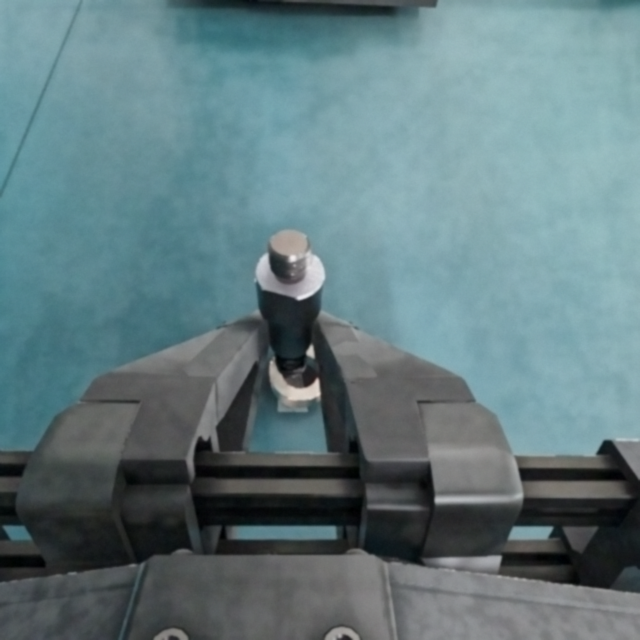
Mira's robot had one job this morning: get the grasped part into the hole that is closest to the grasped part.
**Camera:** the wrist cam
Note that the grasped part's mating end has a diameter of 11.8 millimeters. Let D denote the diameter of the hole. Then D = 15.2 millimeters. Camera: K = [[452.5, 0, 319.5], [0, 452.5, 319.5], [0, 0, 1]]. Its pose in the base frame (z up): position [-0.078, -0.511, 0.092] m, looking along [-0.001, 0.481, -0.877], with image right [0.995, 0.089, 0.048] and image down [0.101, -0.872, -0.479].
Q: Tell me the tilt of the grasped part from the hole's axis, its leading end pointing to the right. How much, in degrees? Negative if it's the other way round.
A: 0
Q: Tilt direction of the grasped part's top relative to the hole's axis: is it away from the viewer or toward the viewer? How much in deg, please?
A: Away, 6°
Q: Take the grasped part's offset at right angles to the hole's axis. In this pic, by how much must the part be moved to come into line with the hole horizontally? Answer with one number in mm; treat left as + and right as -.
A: -4 mm
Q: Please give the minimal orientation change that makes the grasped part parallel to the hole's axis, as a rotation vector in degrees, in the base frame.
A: [6, 1, 0]
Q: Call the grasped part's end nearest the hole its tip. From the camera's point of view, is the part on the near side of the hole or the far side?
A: The near side.
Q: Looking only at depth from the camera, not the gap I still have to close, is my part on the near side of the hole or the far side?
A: It's on the near side.
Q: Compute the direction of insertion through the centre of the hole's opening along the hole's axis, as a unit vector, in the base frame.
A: [0.00, 0.00, -1.00]
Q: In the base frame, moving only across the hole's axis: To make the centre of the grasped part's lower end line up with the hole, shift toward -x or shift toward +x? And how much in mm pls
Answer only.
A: +x, 3 mm
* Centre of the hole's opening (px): (300, 370)
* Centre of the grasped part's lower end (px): (291, 366)
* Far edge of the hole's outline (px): (300, 353)
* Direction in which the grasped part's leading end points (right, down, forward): [-0.05, 0.57, 0.82]
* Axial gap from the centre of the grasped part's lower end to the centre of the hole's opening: 10 mm
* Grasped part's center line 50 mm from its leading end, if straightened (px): (289, 298)
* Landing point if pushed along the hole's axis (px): (291, 376)
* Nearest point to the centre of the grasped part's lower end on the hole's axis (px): (300, 360)
